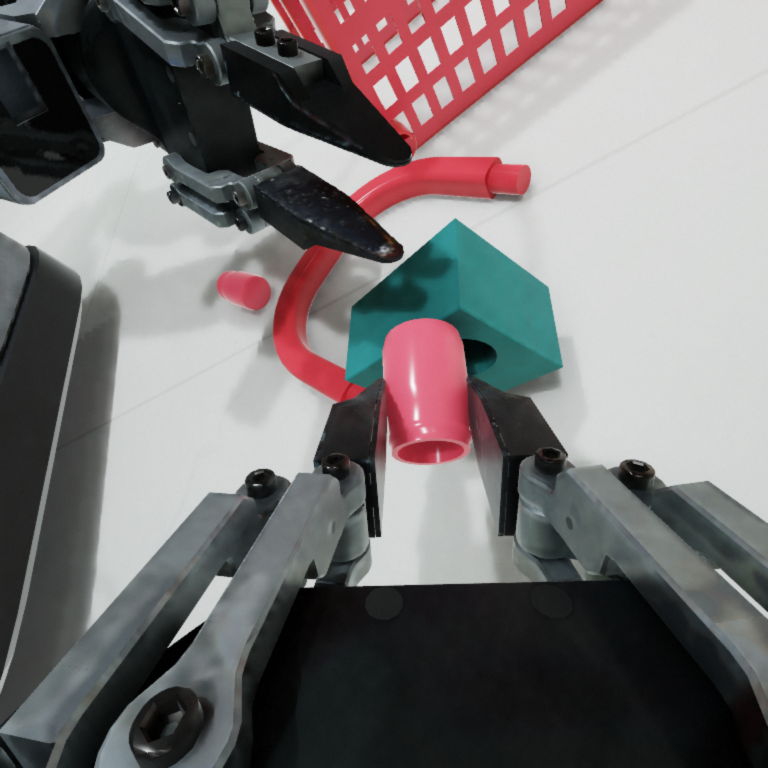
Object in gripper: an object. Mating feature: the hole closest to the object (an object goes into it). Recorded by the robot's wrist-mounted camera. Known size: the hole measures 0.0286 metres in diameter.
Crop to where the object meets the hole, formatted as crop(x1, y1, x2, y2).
crop(260, 200, 590, 530)
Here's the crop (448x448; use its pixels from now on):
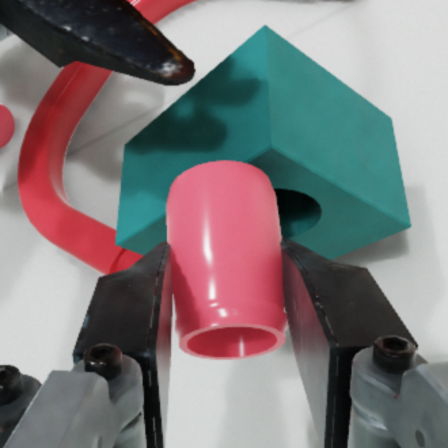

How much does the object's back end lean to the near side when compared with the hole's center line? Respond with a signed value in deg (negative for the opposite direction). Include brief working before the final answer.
If it were straight, the object would be seen about 56° from end-on
It's seen about 55° from end-on
Its back end leans 56 - 55 = 1° to the near side, so its leading end points to the far side
Answer: 1

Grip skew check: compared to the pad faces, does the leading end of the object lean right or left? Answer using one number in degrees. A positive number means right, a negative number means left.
-1

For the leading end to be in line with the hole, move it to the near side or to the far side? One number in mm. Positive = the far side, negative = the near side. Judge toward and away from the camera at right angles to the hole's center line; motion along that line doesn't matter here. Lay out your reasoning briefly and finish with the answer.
Leading end at [219, 187], hole at [269, 216]
Gap along the axis ≈ 1.7 mm
Pushed straight in, it lands at [219, 181]
Its miss has a component of 36.5 px to the near side
Scale that way ≈ 1.98 px/mm
Offset = 36.5 / 1.98 = 18.4 mm
Answer: 18.4

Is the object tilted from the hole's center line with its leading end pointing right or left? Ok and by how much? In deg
4 degrees left

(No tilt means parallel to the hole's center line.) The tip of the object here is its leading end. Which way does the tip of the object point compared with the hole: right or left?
Left
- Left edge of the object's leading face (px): [169, 192]
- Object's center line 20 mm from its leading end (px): [224, 255]
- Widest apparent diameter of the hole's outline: 103 px
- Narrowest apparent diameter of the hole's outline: 52 px
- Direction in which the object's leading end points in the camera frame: [-0.02, -0.87, 0.48]
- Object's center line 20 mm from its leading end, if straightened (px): [219, 256]
